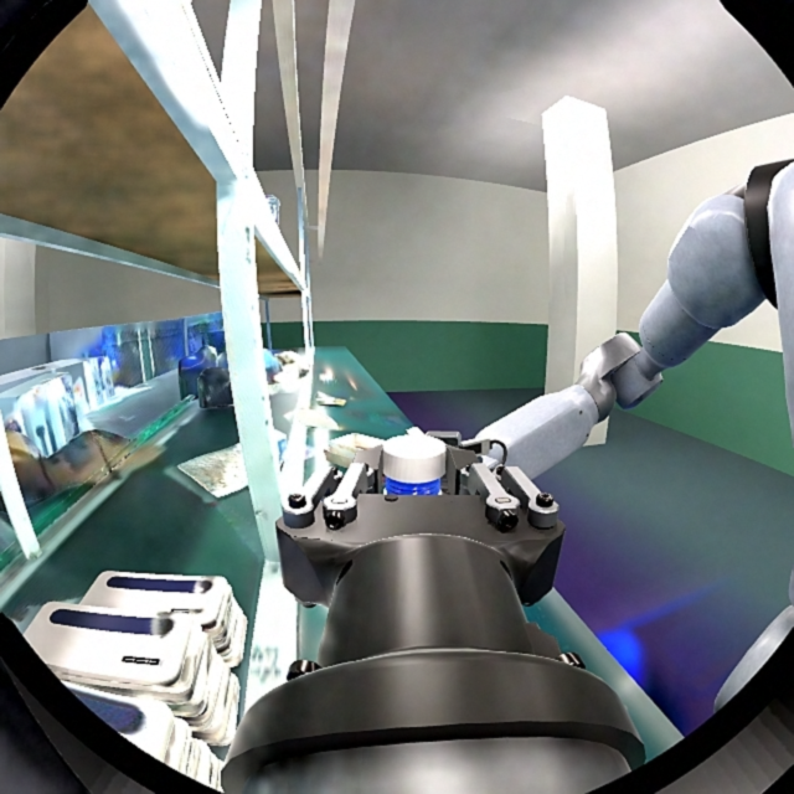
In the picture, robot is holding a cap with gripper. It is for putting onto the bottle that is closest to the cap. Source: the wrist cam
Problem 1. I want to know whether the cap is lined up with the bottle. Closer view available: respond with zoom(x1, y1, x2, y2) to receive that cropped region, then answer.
zoom(330, 400, 460, 530)
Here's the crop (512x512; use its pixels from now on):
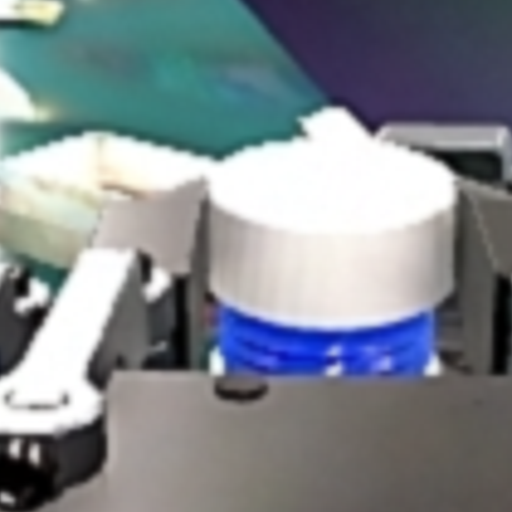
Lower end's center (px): (329, 275)
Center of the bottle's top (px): (326, 290)
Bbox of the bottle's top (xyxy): [224, 253, 429, 331]
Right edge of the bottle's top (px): (429, 291)
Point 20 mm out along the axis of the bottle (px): (329, 161)
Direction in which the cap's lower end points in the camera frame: [-0.01, 0.97, 0.23]
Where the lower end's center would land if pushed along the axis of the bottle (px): (329, 294)
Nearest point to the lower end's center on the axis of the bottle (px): (327, 271)

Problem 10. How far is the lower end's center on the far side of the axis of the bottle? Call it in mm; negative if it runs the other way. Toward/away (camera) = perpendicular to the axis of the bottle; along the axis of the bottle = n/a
-1.7

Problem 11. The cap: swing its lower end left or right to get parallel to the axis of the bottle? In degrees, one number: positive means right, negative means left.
0
